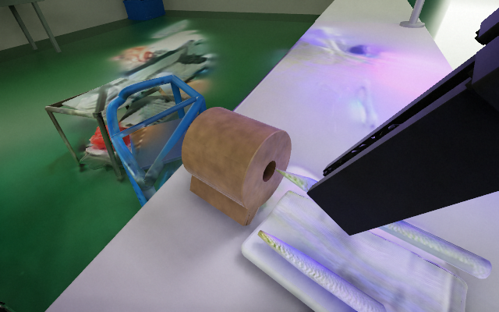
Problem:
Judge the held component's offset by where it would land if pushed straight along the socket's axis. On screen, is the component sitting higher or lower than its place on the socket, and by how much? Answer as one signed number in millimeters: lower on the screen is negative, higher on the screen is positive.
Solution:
+3 mm
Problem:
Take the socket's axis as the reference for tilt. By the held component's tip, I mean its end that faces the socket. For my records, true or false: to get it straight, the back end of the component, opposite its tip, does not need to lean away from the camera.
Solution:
True
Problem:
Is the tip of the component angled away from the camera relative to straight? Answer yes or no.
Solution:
no
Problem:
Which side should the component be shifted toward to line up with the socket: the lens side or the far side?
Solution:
the lens side
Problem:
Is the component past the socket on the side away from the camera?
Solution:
Yes
